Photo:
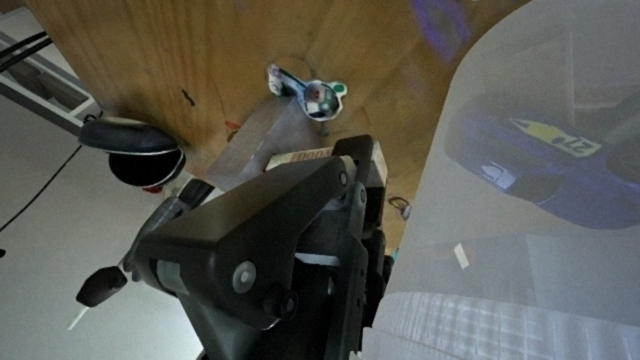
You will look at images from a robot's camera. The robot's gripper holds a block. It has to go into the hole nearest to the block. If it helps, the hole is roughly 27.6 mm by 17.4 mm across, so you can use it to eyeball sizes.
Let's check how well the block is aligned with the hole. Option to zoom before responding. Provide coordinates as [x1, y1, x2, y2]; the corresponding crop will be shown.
[220, 80, 400, 260]
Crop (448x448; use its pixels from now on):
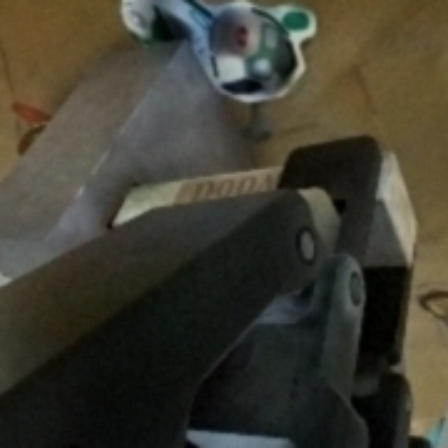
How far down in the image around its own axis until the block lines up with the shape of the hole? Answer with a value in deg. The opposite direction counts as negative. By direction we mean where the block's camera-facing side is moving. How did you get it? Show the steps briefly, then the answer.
Across its leading end, its midline runs from (135, 252) to (154, 214)
Matched to the hole, that would run from (135, 253) to (153, 214)
So it's rolled about 1° up in the image
Answer: 1
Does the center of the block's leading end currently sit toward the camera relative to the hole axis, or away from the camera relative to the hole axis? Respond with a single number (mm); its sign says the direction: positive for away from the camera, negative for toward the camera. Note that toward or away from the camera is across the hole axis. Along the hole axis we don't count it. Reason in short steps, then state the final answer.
Leading end at (144, 233), hole at (146, 233)
Gap along the axis ≈ 1.6 mm
Pushed straight in, it lands at (140, 233)
Its miss has a component of 5.9 px toward the camera
Scale that way ≈ 2.38 px/mm
Offset = 5.9 / 2.38 = 2.5 mm
Answer: -2.5
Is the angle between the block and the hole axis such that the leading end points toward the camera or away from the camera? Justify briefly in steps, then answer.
If it were straight, the block would be seen about 46° from end-on
It's seen about 50° from end-on
Its back end leans 50 - 46 = 4° away from the camera, so its leading end points toward the camera
Answer: toward
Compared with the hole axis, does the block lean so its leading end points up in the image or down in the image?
down
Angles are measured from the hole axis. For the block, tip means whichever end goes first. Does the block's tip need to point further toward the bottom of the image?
No
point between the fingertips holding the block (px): (355, 198)
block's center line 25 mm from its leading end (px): (216, 227)
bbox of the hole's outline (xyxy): [105, 180, 182, 283]
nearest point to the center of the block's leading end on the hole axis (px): (150, 233)
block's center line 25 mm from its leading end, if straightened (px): (212, 236)
